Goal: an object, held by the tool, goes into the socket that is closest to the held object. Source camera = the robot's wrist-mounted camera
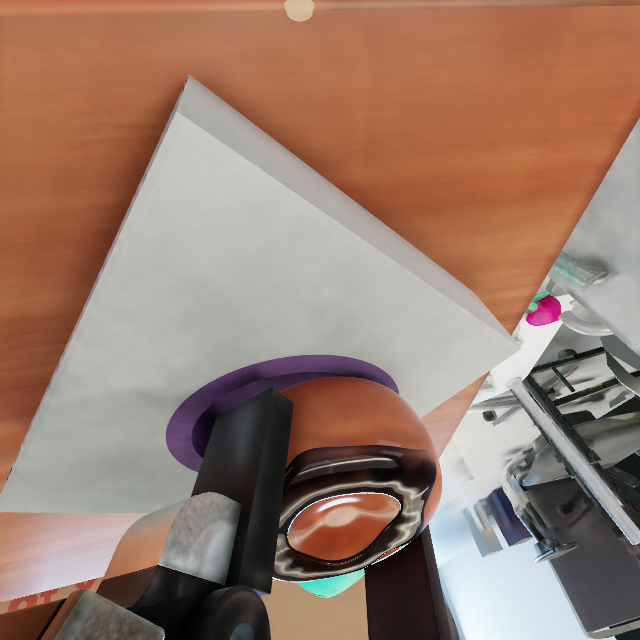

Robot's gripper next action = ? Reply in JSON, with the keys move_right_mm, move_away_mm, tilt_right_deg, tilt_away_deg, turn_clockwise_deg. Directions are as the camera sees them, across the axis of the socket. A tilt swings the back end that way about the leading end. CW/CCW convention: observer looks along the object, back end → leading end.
{"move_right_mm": -9.6, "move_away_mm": 0.9, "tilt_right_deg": 1, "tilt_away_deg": 15, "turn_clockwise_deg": 0}
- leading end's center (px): (324, 446)
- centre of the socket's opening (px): (290, 430)
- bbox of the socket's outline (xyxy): [192, 372, 379, 471]
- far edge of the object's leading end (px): (332, 499)
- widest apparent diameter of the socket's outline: 191 px
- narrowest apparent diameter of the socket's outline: 93 px
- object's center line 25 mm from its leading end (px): (342, 526)
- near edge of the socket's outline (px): (276, 375)
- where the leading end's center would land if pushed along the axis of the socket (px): (318, 422)
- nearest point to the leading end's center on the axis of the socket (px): (294, 454)
